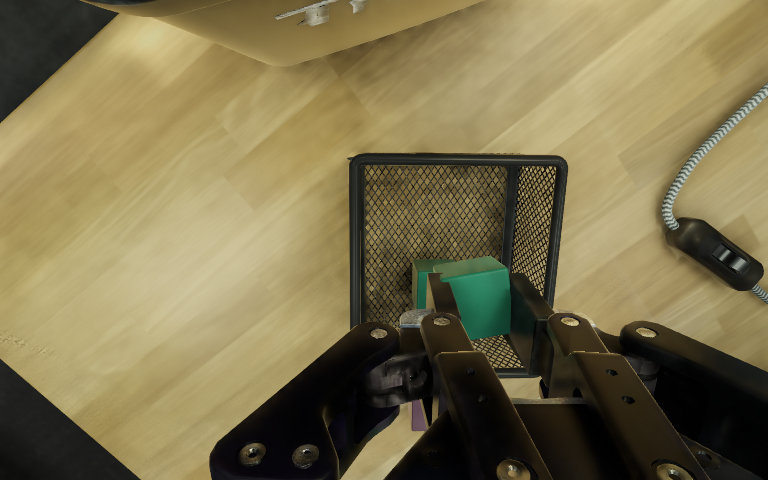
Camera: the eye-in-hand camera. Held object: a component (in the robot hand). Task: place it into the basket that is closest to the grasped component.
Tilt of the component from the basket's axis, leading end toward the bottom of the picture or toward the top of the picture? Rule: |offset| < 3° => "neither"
down
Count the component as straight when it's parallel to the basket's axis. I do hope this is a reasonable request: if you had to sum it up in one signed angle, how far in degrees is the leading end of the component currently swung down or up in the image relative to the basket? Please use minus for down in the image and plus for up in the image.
-5°
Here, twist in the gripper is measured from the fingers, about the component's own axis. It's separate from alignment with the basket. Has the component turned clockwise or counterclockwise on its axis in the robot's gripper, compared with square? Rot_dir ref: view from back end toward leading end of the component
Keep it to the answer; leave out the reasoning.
counterclockwise
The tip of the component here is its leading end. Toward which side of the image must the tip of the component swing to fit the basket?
Left
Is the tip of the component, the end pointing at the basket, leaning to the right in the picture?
Yes
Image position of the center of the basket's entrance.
(454, 274)
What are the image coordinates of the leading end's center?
(465, 288)
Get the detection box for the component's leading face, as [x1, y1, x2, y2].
[432, 255, 498, 322]
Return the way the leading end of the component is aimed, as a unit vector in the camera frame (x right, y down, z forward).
[0.01, -0.16, 0.99]
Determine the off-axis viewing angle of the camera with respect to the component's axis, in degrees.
19
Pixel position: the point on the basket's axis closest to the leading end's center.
(464, 290)
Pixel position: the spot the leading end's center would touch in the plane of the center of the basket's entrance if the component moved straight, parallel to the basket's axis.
(455, 273)
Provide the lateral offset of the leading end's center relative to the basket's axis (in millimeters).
0.8
